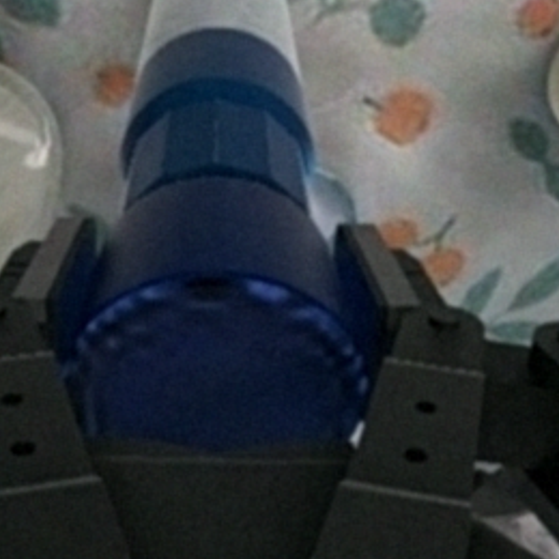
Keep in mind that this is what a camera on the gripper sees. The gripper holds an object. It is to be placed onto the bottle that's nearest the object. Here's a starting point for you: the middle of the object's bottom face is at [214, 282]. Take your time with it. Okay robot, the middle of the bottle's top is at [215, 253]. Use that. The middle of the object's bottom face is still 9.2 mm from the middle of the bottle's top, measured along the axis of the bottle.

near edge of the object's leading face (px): [217, 175]
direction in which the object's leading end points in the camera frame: [0.00, -0.49, 0.87]
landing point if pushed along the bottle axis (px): [215, 254]

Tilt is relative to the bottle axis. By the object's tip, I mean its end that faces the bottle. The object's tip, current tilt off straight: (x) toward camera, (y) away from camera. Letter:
y

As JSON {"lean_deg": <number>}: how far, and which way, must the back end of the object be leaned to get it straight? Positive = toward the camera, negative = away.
{"lean_deg": -3.4}

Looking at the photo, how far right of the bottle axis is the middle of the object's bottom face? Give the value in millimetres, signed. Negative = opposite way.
0

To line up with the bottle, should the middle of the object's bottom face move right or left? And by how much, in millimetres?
0 mm
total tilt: 3.4 deg
